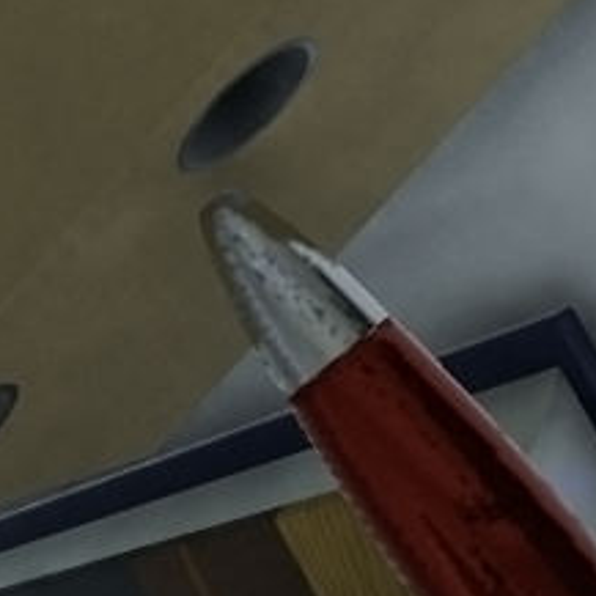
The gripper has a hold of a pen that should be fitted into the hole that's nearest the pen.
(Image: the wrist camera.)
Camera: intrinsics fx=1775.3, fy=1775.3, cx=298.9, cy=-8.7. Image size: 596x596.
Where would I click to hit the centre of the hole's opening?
(249, 105)
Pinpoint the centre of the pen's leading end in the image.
(215, 200)
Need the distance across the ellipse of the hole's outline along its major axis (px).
161
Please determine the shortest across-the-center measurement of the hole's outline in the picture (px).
50
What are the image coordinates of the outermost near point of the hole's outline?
(232, 85)
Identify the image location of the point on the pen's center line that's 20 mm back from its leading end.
(380, 411)
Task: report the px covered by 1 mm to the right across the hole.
12.9
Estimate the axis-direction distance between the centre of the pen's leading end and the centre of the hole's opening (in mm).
4
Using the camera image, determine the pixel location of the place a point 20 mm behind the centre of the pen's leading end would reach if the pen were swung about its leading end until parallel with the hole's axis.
(394, 395)
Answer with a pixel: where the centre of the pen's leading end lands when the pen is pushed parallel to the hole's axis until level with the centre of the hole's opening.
(184, 166)
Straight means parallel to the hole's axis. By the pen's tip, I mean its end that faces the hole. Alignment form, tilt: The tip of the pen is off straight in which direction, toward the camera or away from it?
The tip is off straight by 9° toward the camera.
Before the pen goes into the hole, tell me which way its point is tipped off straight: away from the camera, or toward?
Toward
